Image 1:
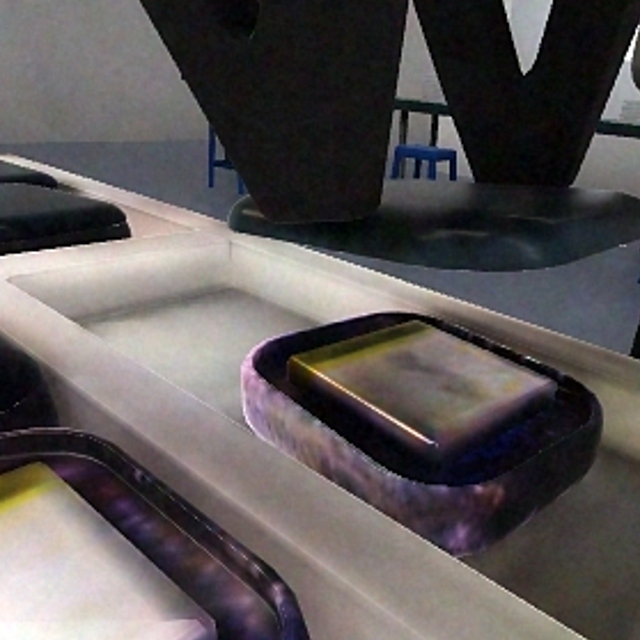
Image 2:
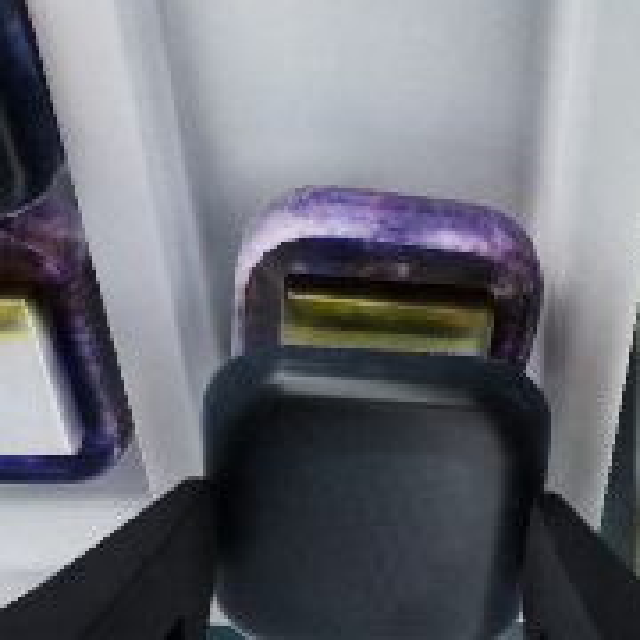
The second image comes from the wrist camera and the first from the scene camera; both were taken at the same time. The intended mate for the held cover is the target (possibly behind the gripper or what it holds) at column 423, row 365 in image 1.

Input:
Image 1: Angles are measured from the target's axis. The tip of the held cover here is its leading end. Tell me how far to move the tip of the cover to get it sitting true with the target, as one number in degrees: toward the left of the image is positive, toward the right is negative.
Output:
5°
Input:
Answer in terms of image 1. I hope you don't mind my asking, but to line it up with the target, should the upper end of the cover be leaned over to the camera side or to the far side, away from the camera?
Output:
Camera side
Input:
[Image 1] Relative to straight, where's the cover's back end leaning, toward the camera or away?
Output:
It's leaning away from the camera.
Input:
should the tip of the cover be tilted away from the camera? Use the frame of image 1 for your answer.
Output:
yes
